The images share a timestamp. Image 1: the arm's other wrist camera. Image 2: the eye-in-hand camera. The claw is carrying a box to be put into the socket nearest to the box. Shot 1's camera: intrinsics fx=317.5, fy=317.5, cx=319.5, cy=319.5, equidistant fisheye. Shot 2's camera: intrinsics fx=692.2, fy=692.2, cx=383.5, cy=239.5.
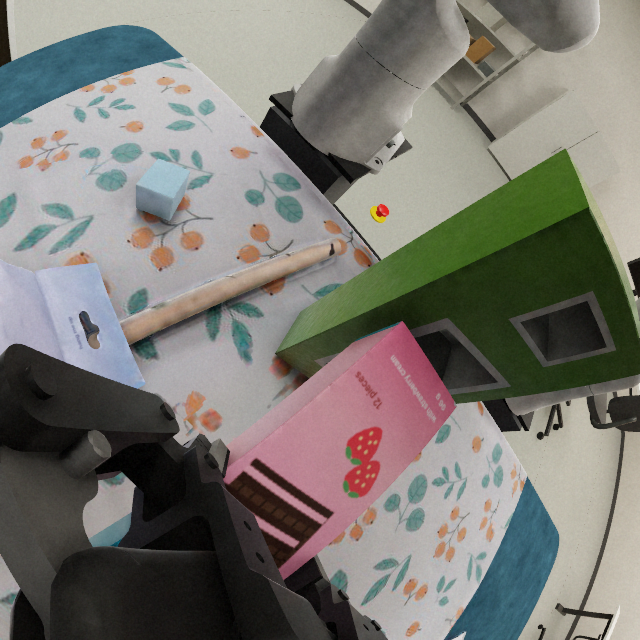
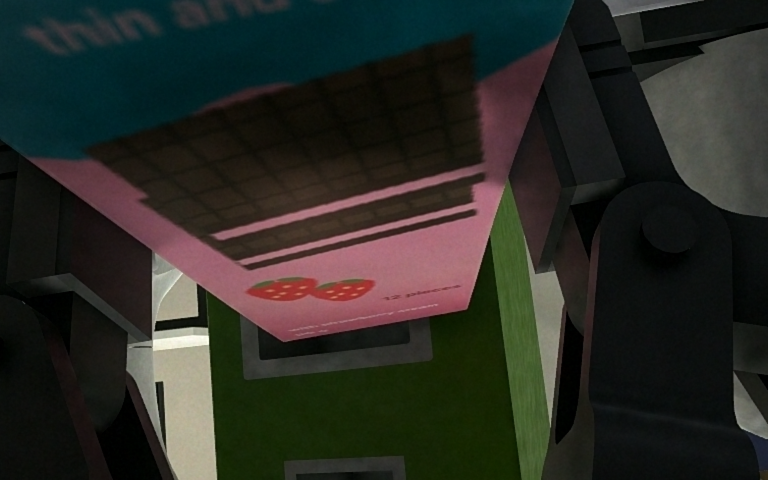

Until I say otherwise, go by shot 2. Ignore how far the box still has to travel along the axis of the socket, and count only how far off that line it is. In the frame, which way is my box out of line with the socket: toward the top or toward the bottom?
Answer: top

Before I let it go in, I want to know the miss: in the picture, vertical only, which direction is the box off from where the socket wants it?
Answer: Up

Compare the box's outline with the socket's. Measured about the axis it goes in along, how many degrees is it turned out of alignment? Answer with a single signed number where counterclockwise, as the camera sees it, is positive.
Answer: +5 degrees

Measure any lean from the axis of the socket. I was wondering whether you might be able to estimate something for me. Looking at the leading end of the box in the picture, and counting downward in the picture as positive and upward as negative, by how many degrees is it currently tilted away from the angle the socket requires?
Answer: +12°

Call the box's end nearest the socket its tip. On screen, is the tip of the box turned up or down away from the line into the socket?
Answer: down

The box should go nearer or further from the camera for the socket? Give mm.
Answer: Further, 18 mm.

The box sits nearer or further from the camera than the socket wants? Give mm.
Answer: Nearer, 18 mm.

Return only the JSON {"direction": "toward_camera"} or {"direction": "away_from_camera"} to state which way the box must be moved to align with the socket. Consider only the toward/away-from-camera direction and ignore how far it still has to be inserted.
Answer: {"direction": "away_from_camera"}

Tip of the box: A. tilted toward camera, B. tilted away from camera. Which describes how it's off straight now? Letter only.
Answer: B
